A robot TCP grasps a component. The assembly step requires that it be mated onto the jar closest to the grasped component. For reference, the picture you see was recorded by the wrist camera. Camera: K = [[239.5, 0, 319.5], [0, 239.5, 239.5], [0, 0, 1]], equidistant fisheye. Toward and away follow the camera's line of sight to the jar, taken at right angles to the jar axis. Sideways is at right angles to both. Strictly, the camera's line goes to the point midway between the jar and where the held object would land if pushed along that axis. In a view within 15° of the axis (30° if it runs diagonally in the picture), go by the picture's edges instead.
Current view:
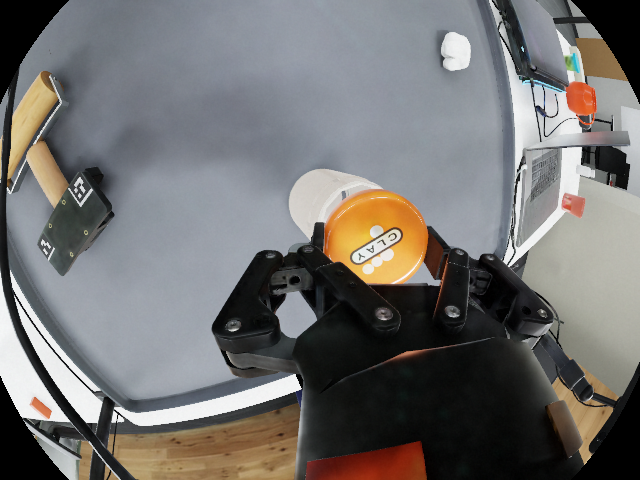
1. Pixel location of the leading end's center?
(374, 240)
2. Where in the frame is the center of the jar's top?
(359, 225)
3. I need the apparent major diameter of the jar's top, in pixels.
85
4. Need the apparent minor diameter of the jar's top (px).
70
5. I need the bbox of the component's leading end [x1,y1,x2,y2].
[322, 188, 422, 284]
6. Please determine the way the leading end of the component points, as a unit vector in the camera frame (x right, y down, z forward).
[0.04, -0.36, 0.93]
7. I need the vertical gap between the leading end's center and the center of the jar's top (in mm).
18.9
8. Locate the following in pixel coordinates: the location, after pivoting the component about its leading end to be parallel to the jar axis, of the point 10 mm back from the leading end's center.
(382, 245)
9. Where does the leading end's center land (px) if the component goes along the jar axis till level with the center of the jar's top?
(361, 231)
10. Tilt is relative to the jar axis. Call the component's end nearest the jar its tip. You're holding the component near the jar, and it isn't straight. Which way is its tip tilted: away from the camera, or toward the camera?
away
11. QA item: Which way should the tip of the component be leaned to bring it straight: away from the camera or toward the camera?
The tip should be leaned 19° toward the camera.
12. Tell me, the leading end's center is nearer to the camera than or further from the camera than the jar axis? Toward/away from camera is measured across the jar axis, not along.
Further
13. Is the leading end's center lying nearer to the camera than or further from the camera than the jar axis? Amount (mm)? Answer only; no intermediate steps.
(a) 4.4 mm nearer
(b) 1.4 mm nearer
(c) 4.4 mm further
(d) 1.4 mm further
c
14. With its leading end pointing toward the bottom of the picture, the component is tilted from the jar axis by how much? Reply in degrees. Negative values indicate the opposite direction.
-11
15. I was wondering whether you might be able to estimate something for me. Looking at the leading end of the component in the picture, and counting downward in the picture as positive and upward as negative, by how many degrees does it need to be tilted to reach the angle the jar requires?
+11°
